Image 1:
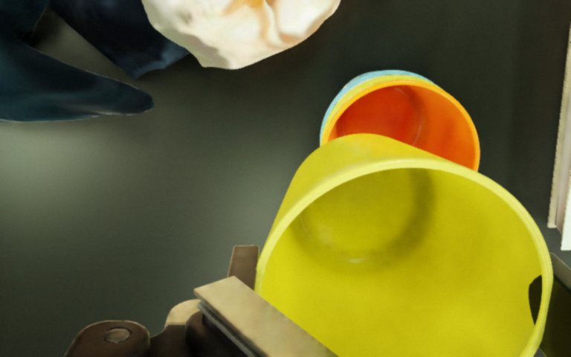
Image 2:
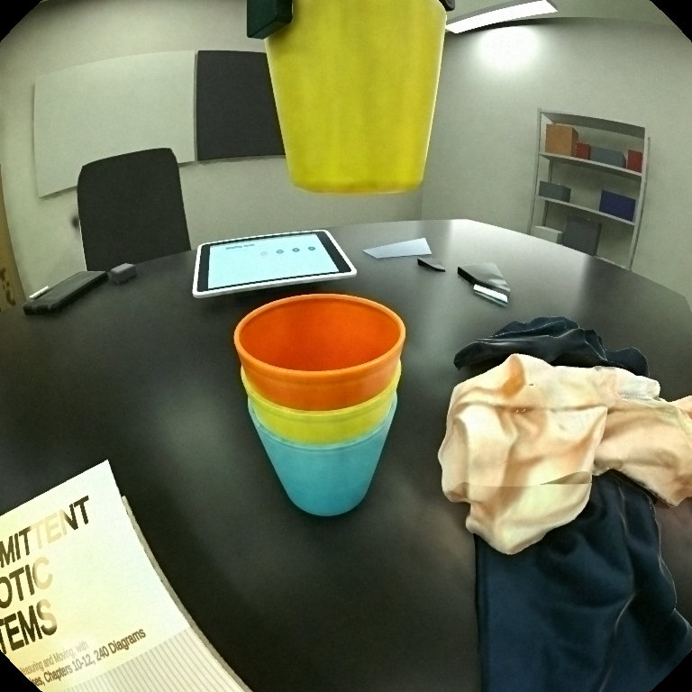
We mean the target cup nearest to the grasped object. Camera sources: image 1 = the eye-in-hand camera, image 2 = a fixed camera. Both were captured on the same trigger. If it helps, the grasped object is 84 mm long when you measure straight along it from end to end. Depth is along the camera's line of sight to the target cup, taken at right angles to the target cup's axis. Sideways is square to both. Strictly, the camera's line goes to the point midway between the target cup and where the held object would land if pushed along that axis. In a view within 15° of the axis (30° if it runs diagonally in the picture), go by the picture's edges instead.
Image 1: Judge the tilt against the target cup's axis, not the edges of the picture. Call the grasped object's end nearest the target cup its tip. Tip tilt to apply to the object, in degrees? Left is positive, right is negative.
-4°
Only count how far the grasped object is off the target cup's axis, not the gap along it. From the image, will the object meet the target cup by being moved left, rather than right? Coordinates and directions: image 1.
No
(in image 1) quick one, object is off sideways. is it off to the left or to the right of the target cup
to the left
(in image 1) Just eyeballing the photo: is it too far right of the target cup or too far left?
It's too far left.
